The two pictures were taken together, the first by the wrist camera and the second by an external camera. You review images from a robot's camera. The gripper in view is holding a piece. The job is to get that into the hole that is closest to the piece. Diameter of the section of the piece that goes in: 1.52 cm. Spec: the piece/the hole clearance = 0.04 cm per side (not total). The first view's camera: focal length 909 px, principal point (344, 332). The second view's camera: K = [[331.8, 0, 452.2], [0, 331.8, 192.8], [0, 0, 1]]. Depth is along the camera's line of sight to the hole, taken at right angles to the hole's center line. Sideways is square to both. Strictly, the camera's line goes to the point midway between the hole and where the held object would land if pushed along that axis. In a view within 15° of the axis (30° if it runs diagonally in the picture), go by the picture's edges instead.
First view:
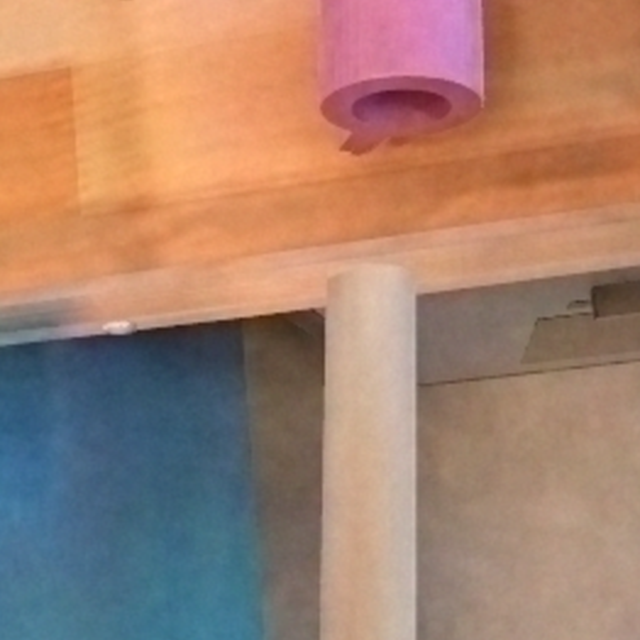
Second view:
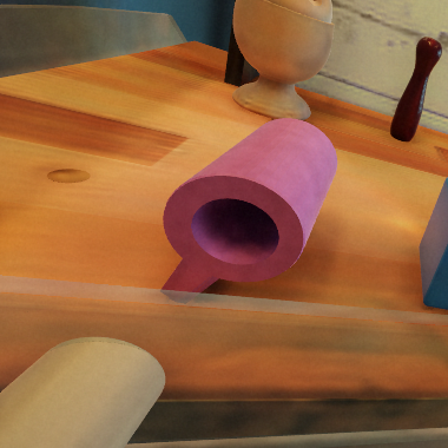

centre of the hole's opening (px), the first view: (401, 109)
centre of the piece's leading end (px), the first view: (371, 273)
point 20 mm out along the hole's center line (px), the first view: (402, 231)
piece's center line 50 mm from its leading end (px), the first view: (366, 579)
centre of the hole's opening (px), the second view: (236, 233)
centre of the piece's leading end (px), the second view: (108, 373)
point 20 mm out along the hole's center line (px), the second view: (179, 306)
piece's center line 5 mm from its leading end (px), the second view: (77, 407)
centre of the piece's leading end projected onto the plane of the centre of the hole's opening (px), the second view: (197, 266)
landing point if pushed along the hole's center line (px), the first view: (369, 133)
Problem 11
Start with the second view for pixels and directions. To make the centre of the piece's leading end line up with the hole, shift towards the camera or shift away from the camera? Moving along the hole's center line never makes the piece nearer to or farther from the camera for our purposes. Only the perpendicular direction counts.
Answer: towards
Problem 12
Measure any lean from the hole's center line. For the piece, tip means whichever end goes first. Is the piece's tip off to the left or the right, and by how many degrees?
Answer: The right, 2°
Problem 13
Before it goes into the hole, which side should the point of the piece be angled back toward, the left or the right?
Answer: It should be angled back toward the left.
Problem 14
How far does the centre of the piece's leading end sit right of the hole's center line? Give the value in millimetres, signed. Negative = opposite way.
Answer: -1.8
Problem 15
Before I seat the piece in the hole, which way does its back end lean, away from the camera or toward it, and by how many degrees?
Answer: Toward the camera, by 3 degrees.
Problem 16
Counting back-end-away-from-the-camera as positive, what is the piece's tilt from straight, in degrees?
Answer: -3 degrees
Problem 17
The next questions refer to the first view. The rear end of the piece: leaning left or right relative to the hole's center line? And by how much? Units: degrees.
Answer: left, 1 degree
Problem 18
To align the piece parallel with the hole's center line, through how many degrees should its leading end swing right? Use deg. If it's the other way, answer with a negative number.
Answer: -1
